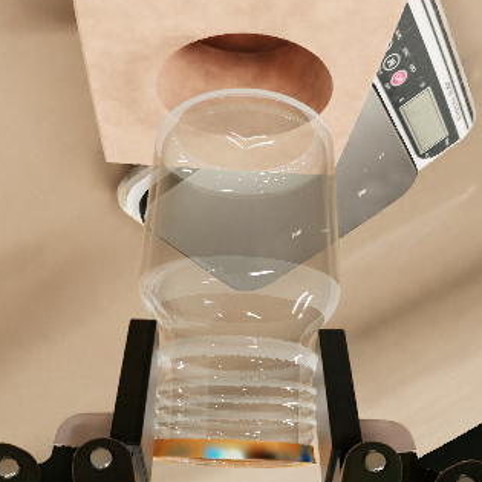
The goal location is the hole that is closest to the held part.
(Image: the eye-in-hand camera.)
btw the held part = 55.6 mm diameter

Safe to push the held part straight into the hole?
Not yet. Tilt the held part's rear end 3° away from the camera, pivoting on its leading end. Shift the held part 7.1 mm towards the camera. Then guide it straight in.
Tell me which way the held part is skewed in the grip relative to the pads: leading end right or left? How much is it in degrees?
right, 1°
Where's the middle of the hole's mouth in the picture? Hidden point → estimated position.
[244, 91]
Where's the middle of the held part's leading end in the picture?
[245, 135]
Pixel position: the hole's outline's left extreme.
[156, 89]
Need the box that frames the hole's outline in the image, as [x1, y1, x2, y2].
[155, 33, 332, 137]
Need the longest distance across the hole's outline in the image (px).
177 px
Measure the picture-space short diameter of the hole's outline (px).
104 px
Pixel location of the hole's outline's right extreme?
[332, 93]
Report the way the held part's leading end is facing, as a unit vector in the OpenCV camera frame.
[0.04, -0.80, 0.59]
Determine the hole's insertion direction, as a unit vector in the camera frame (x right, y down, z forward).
[0.02, -0.83, 0.55]
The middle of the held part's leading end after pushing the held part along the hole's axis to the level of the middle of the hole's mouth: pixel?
[245, 104]
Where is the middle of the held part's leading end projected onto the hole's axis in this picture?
[243, 123]
